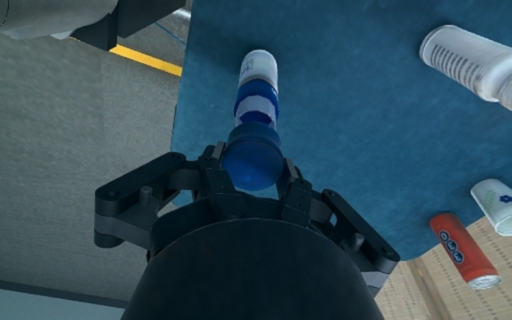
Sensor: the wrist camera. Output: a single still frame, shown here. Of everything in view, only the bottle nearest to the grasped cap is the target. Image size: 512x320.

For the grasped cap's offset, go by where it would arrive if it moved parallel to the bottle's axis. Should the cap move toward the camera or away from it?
toward
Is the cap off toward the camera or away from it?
away
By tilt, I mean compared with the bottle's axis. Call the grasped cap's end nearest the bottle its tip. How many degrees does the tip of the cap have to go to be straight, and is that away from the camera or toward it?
6.5°, toward the camera
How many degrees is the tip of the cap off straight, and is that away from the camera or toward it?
6.5°, away from the camera
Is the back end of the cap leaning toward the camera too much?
Yes
